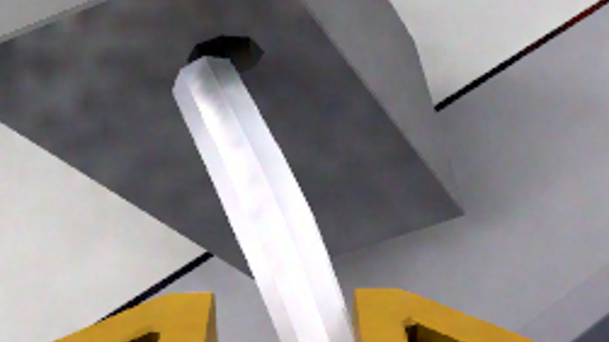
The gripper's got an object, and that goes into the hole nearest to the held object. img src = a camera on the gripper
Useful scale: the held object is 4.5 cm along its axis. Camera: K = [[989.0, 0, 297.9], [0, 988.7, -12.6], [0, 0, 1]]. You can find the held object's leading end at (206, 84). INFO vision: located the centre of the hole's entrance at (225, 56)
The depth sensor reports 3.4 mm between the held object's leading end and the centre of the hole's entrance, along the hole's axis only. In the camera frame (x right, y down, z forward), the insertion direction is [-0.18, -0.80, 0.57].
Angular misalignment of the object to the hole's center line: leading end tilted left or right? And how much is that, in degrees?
left, 11°
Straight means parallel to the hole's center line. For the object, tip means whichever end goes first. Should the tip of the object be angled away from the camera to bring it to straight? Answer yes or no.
no
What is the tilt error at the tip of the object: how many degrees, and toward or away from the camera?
20° away from the camera
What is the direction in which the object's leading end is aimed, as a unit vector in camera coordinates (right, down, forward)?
[-0.36, -0.52, 0.78]
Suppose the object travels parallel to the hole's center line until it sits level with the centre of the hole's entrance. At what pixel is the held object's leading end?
(202, 60)
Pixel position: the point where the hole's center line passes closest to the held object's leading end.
(229, 80)
